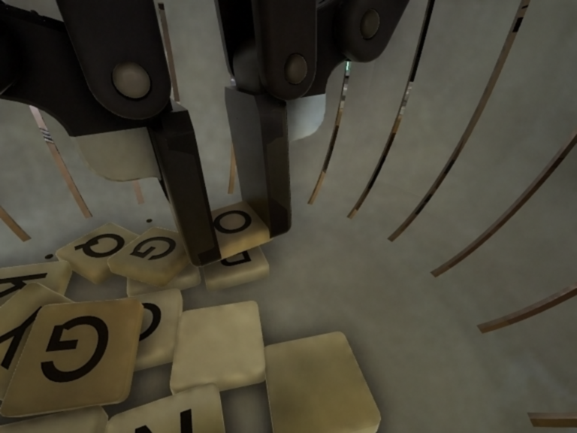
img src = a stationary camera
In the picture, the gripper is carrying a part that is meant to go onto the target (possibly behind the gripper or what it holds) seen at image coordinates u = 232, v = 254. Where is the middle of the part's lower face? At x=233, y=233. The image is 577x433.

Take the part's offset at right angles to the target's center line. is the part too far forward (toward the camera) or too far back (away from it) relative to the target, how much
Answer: too far back, 1.1 mm

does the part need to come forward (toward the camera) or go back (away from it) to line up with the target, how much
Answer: forward, 1.1 mm

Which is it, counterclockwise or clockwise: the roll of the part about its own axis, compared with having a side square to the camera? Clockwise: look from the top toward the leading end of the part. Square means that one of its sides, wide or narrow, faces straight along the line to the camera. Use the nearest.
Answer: counterclockwise

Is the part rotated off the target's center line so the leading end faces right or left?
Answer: right

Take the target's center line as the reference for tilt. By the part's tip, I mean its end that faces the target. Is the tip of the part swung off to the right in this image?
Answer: Yes.

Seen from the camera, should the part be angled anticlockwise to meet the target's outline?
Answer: No

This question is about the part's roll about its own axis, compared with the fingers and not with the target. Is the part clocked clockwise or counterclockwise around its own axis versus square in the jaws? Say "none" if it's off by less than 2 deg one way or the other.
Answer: none

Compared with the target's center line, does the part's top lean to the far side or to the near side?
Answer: near side

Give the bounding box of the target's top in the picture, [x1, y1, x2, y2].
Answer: [197, 232, 270, 282]

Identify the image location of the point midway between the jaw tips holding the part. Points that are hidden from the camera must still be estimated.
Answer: x=233, y=232

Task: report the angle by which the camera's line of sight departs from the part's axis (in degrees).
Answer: 52 deg

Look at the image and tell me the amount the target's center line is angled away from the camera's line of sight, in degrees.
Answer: 52 deg

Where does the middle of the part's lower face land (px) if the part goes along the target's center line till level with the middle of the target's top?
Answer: x=235, y=251
